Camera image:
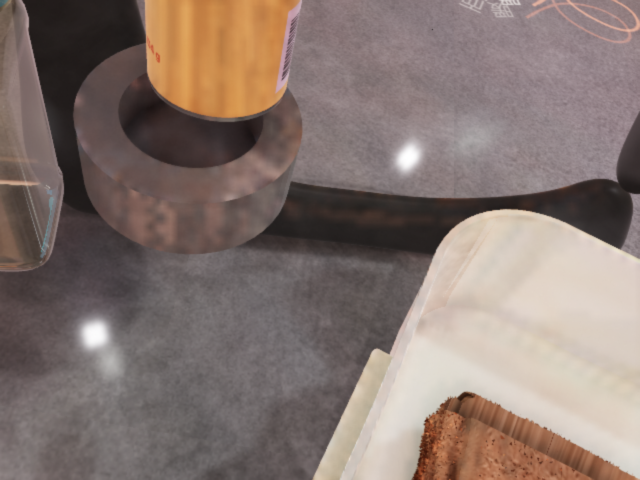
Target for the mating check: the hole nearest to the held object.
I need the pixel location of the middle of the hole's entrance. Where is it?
x=192, y=113

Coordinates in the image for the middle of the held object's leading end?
x=218, y=76

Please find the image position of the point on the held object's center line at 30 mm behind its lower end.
x=222, y=22

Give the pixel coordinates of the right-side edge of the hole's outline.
x=263, y=120

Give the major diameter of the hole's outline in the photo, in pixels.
145 px

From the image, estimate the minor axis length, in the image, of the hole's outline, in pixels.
102 px

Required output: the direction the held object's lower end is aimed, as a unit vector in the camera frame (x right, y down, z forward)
[-0.19, 0.62, 0.76]

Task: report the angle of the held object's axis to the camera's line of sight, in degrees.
53°

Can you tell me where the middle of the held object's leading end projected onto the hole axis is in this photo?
x=194, y=87

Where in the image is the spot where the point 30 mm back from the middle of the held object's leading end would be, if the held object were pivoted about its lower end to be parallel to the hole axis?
x=223, y=25

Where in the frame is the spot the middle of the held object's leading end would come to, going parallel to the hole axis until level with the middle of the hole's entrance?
x=216, y=101

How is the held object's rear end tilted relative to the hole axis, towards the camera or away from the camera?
away

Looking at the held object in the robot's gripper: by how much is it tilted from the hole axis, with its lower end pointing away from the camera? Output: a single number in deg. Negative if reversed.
-5

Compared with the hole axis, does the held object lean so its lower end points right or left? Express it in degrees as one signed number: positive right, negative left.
1

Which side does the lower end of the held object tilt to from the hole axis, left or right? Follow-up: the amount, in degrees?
right, 1°

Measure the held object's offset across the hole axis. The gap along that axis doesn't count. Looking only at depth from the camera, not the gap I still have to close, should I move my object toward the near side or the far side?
Toward the near side.

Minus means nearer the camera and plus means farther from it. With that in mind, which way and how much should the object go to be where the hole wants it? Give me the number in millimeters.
-9.7 mm
